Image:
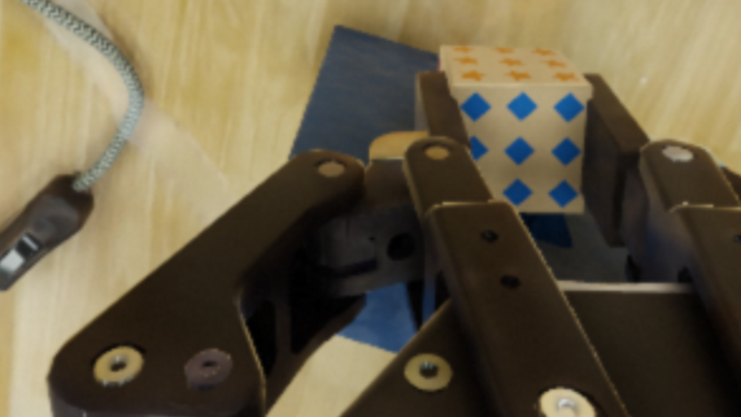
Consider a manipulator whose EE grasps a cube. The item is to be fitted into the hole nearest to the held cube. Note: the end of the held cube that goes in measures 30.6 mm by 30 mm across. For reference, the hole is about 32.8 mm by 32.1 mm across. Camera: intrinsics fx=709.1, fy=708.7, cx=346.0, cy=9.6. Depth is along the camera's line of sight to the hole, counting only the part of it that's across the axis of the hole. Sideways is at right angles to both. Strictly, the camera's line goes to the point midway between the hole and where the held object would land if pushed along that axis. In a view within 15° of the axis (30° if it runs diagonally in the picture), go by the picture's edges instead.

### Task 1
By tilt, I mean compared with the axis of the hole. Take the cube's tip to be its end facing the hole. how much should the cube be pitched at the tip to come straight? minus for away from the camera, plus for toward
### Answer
-3°
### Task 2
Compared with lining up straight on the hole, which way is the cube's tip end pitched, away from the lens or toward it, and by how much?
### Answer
Toward the lens, 3°
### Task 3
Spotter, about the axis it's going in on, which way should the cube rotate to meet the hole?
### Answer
Clockwise
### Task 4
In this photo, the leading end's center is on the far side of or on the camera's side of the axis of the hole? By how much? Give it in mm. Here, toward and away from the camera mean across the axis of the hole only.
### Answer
6.3 mm to the camera's side
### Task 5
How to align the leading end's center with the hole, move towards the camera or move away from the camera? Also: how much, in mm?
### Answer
6.3 mm away
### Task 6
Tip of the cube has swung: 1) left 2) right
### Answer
2
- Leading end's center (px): [502, 185]
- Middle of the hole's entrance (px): [499, 190]
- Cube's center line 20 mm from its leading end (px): [509, 106]
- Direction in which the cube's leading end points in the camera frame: [-0.03, 0.98, 0.22]
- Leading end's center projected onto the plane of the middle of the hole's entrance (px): [495, 202]
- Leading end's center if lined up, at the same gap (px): [506, 173]
